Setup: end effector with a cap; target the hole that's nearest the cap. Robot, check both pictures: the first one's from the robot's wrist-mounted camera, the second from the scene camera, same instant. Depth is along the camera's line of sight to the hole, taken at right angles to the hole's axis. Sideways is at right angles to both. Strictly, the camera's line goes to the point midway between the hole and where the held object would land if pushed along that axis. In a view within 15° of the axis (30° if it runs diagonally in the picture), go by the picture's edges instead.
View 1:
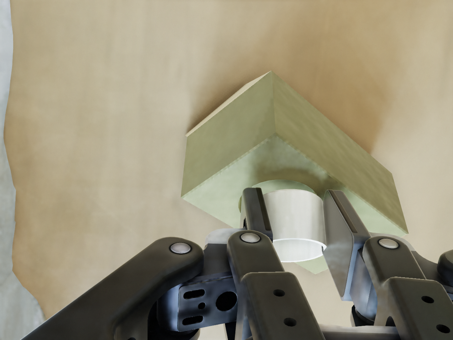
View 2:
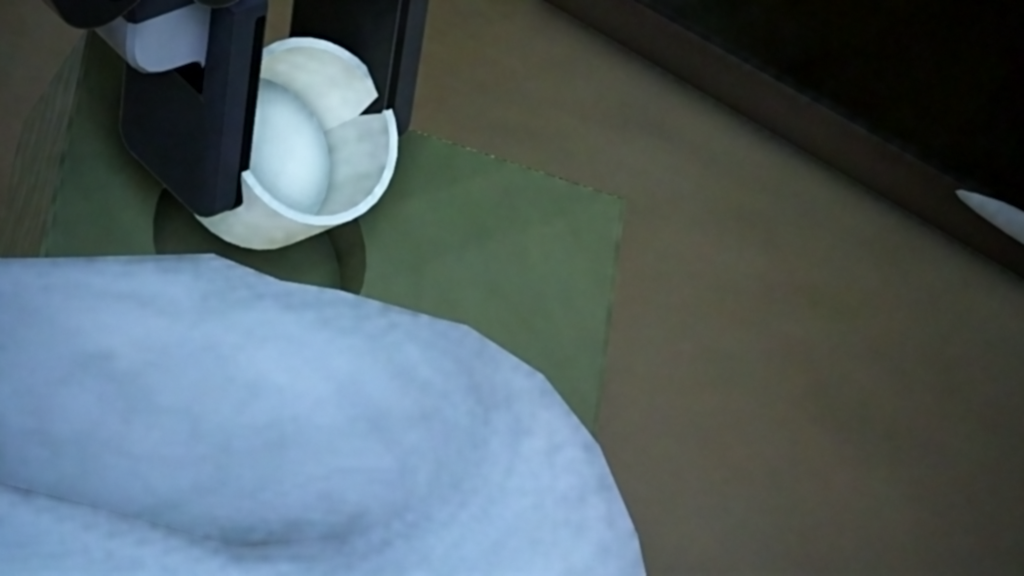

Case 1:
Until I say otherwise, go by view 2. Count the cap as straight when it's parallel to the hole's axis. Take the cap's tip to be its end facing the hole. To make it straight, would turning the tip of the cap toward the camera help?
Yes

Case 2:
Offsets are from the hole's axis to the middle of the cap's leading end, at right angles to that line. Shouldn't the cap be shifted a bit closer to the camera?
Yes

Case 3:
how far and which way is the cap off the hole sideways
8.7 mm left

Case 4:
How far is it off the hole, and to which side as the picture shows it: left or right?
8.7 mm to the left

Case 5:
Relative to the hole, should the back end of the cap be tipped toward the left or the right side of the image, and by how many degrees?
Toward the left side, 12 degrees

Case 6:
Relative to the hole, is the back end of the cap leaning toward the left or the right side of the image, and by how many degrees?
Toward the right side, 12 degrees

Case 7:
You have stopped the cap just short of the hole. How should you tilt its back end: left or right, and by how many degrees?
Left, 12°
